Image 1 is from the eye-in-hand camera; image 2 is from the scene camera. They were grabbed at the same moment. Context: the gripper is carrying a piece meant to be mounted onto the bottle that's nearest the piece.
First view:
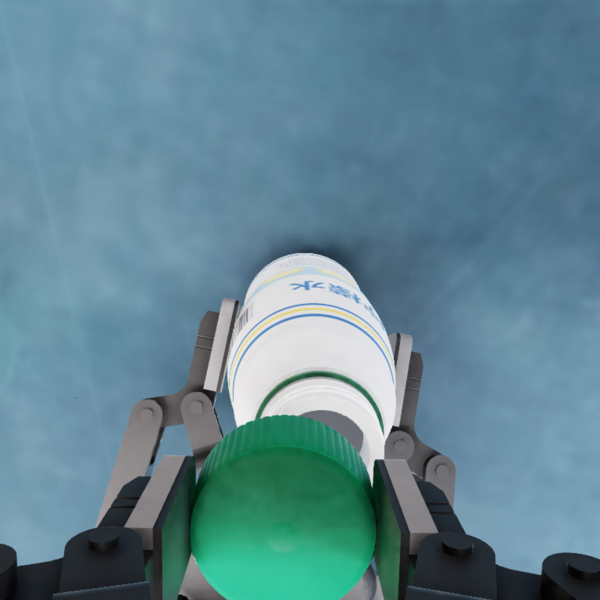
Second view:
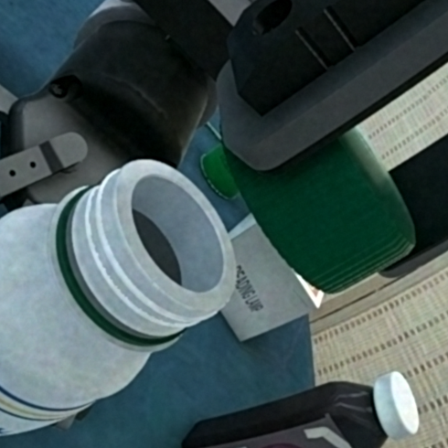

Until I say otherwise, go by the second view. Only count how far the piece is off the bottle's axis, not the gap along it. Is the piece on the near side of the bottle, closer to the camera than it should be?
No

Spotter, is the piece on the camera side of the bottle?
No

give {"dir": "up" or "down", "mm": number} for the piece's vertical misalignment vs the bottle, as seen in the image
{"dir": "down", "mm": 6}
